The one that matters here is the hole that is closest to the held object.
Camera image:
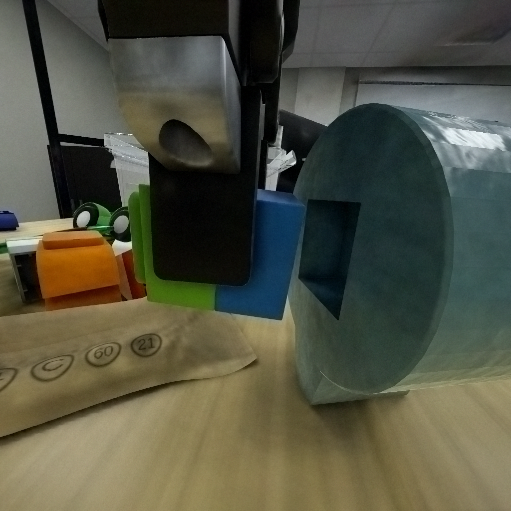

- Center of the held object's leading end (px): (288, 248)
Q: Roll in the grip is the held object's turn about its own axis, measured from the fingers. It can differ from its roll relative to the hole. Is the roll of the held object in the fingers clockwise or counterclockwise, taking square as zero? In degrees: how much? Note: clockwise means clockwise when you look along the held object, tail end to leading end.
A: 5.7° clockwise
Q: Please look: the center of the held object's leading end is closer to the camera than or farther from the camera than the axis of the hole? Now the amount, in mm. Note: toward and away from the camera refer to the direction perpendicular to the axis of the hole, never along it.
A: 1 mm closer
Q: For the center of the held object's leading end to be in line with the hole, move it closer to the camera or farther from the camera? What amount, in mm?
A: 1 mm farther
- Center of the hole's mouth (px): (320, 250)
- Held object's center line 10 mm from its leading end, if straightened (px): (257, 248)
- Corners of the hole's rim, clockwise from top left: (308, 199), (361, 202), (338, 321), (298, 277)
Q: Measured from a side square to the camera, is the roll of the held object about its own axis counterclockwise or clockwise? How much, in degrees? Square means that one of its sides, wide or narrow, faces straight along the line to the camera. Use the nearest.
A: 18.8° clockwise
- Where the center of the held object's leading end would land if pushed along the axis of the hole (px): (321, 249)
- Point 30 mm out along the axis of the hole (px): (230, 248)
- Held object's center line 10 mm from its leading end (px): (257, 244)
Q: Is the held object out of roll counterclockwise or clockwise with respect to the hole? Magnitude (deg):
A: 6.6° clockwise
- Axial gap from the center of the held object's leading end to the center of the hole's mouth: 12 mm
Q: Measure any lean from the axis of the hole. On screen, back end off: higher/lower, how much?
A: Higher, 6.5°
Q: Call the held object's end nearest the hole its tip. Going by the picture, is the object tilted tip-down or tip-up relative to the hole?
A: tip-down
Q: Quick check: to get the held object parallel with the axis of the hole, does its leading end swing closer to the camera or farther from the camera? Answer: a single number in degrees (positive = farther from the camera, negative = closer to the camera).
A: 10.8
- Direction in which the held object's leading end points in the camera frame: [0.99, 0.14, -0.01]
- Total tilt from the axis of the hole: 12.6°
